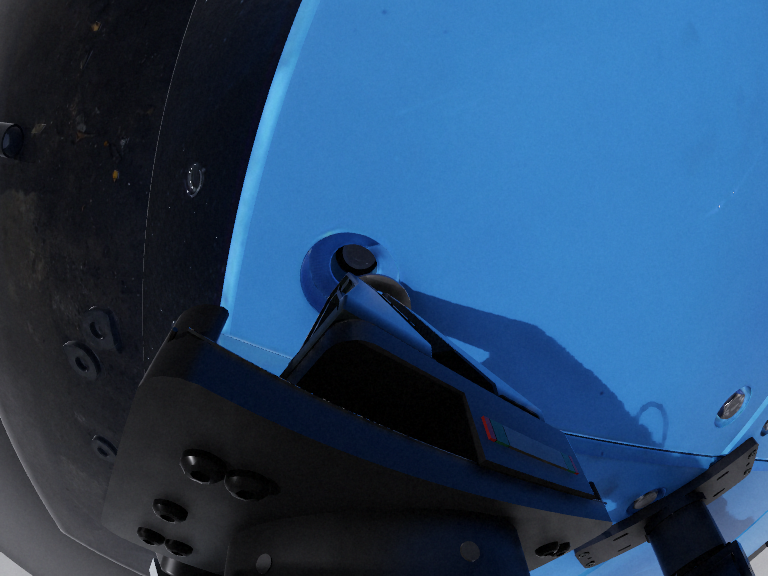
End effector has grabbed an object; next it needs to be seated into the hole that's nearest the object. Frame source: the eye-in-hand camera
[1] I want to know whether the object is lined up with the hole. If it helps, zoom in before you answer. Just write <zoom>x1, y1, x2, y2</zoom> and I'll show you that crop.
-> <zoom>240, 200, 460, 420</zoom>
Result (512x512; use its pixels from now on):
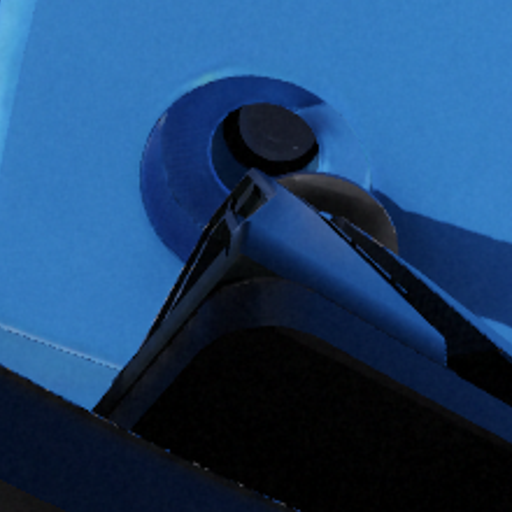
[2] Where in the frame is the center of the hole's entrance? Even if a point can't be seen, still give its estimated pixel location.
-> (253, 188)
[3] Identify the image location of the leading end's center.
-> (310, 251)
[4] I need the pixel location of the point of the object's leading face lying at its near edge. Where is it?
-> (329, 171)
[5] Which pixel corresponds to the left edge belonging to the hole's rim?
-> (141, 163)
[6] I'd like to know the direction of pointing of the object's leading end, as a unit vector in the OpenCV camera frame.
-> [-0.01, -0.38, 0.92]
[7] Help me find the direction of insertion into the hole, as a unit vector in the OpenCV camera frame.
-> [0.04, -0.42, 0.91]
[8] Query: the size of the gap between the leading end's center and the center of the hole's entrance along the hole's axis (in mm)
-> 3.7
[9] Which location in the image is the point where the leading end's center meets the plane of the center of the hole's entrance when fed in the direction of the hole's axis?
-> (311, 242)
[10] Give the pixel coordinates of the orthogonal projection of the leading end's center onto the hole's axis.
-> (251, 197)
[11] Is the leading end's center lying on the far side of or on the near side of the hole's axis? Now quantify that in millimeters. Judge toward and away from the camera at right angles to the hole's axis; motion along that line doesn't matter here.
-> 7.6 mm to the far side
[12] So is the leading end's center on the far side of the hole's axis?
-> Yes
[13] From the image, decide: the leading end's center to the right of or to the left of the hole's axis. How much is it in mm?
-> 11.8 mm right
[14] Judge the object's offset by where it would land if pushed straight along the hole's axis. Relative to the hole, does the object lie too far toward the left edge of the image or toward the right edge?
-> It lies too far toward the right edge.
